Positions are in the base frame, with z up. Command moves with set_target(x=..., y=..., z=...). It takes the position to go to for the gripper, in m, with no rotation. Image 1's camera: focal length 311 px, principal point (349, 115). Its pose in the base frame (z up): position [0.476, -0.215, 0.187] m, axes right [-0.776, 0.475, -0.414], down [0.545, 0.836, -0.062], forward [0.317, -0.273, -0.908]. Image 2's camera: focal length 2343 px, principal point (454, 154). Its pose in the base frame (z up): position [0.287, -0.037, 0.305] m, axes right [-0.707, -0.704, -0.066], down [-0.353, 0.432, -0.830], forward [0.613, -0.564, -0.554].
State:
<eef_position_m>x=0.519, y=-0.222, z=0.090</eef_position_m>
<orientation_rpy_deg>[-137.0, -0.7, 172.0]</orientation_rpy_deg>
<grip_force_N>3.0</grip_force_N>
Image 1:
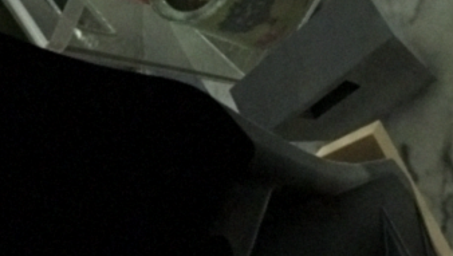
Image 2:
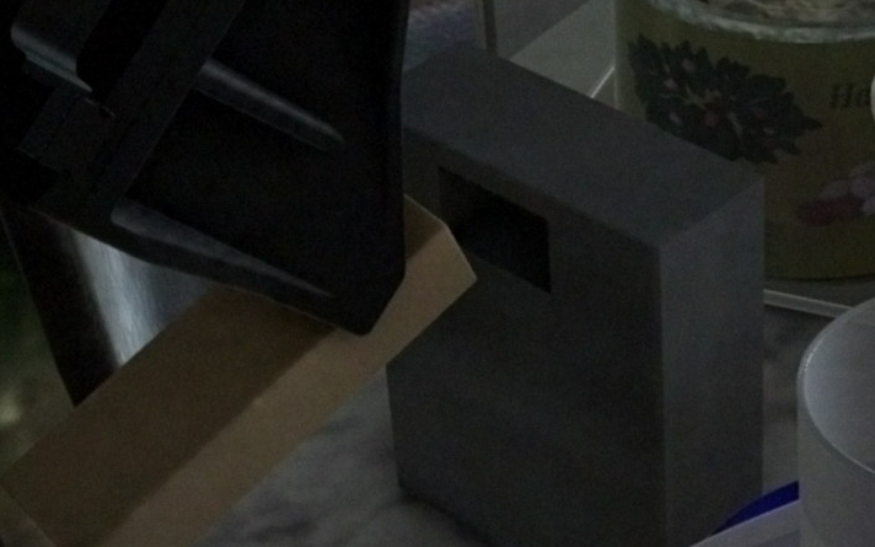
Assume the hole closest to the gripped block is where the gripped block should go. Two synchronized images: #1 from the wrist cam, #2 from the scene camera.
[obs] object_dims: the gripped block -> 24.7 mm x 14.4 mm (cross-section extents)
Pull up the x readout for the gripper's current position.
0.519

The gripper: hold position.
set_target(x=0.519, y=-0.222, z=0.090)
